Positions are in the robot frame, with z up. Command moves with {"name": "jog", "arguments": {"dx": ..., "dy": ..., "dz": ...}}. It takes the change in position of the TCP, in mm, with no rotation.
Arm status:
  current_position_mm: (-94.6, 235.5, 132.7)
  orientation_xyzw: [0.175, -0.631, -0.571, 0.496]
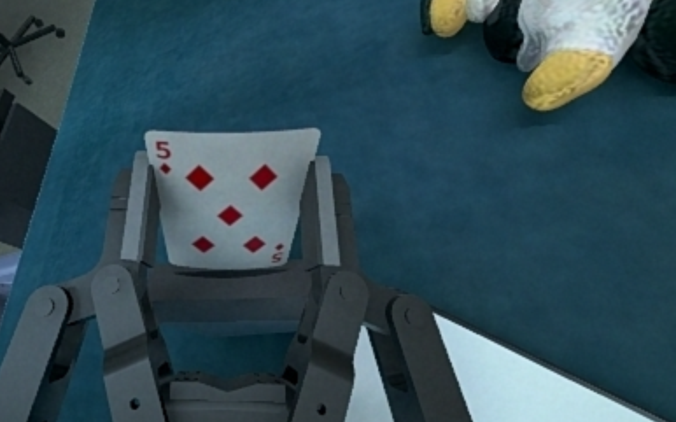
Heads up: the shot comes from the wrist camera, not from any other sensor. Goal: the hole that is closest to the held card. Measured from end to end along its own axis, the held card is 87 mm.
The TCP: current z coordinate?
132.7 mm
